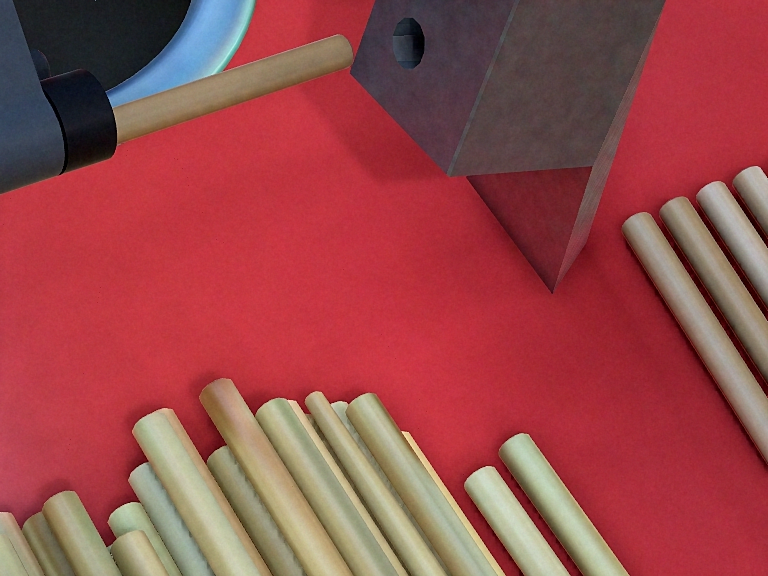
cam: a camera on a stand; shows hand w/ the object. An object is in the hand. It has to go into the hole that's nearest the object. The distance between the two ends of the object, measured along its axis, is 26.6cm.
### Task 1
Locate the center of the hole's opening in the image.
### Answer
[408, 43]
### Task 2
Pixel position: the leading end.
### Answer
[345, 50]
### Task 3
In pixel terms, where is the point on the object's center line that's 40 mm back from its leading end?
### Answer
[168, 108]
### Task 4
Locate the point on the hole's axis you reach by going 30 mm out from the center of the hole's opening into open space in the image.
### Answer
[280, 46]
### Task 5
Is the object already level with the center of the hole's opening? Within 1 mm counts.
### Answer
no
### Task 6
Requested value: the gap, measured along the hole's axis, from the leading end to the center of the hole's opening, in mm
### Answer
8.7 mm
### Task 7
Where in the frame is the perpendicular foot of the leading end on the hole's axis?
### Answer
[372, 44]
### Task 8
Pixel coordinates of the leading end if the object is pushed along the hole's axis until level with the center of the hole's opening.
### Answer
[380, 49]
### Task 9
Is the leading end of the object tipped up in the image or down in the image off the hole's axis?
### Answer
up
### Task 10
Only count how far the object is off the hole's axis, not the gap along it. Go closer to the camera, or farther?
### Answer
Closer.
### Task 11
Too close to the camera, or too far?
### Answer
Too far.
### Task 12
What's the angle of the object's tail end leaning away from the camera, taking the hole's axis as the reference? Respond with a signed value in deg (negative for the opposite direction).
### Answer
+4.5
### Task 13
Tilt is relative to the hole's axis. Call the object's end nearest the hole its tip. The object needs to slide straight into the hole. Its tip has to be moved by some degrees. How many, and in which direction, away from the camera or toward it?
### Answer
4.5 degrees, away from the camera.
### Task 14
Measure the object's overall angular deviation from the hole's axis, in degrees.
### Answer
14.8 deg
